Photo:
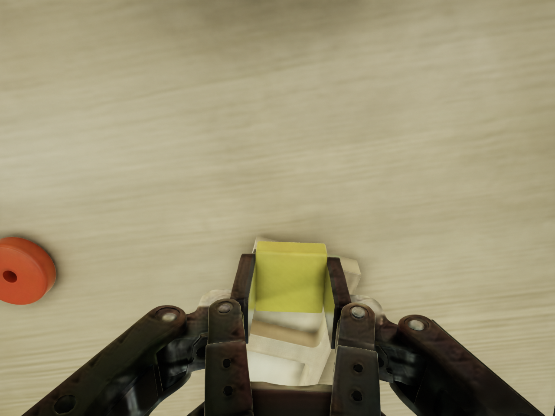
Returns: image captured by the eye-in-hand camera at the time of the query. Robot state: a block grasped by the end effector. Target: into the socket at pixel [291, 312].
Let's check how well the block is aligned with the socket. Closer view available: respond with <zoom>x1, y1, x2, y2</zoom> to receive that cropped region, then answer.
<zoom>190, 110, 470, 390</zoom>
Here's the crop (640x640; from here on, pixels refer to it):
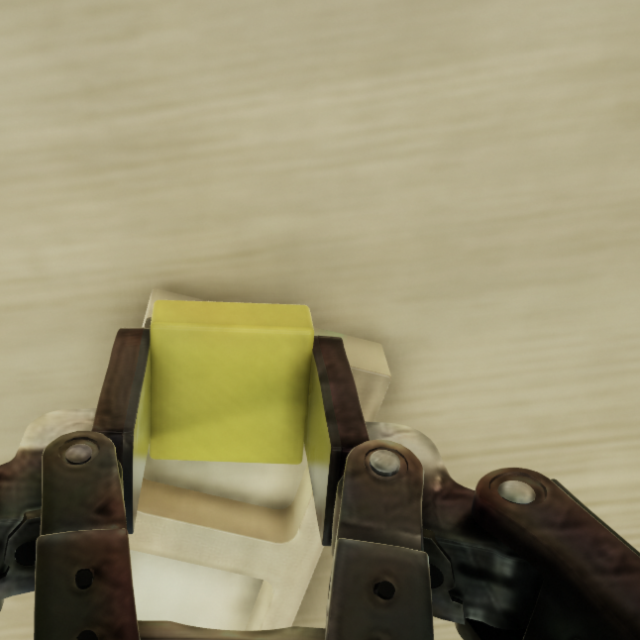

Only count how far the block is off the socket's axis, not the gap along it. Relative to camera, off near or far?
Near

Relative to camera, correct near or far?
Far

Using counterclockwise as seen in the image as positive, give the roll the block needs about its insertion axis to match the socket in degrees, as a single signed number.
-12.8

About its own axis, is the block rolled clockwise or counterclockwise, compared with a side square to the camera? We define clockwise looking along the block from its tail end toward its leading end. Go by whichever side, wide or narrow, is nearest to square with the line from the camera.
clockwise

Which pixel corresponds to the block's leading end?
(228, 368)

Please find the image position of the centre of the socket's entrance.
(231, 462)

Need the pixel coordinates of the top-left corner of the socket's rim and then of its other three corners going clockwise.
(166, 369), (344, 412), (291, 547), (126, 509)

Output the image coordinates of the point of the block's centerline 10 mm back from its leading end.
(228, 395)

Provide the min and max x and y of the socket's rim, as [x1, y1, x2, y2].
[126, 369, 344, 547]

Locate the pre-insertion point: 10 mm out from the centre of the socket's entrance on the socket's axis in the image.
(231, 492)

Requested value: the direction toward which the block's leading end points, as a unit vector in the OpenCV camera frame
[0.02, -0.38, 0.92]

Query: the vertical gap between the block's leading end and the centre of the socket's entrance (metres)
0.0032 m

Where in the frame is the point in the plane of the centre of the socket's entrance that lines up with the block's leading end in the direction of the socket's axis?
(228, 360)

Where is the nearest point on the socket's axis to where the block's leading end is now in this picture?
(231, 471)
